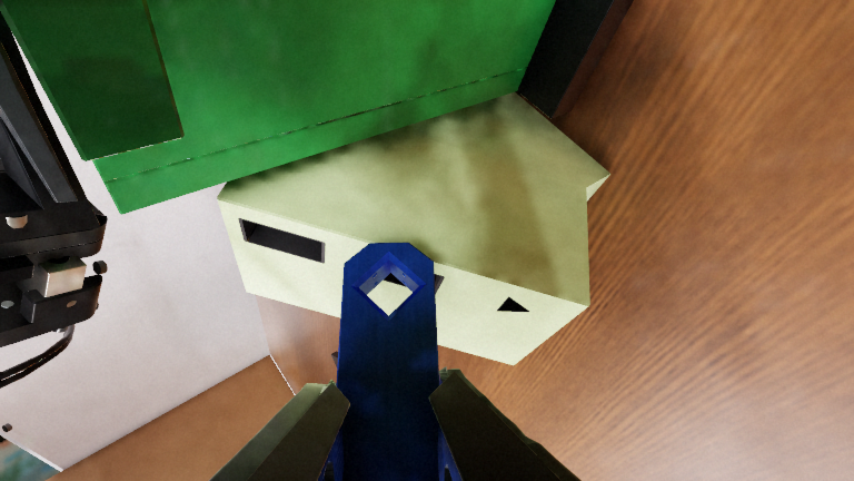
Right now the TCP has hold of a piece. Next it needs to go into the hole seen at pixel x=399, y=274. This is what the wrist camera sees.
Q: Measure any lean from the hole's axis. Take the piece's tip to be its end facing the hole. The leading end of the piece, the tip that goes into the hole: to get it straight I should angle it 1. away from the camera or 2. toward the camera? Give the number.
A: 1
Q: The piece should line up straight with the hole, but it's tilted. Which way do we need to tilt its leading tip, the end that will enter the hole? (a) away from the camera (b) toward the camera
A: a
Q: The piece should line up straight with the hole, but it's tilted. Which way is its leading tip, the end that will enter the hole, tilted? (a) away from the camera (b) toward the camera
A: b
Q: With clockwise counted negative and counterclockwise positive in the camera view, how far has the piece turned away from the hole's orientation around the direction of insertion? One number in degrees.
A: +10°
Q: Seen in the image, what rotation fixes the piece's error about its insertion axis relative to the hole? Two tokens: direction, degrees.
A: clockwise 10
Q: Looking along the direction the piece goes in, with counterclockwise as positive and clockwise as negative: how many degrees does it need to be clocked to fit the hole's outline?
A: -10°
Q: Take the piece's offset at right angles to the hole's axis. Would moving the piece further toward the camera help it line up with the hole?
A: No
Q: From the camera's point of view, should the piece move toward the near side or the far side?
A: Toward the far side.
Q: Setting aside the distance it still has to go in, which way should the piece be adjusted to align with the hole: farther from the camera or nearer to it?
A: Farther
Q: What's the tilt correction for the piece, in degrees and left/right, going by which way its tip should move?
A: 14° right
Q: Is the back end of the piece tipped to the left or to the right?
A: right
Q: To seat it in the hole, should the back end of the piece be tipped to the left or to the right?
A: left
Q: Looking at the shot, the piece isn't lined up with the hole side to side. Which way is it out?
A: Left
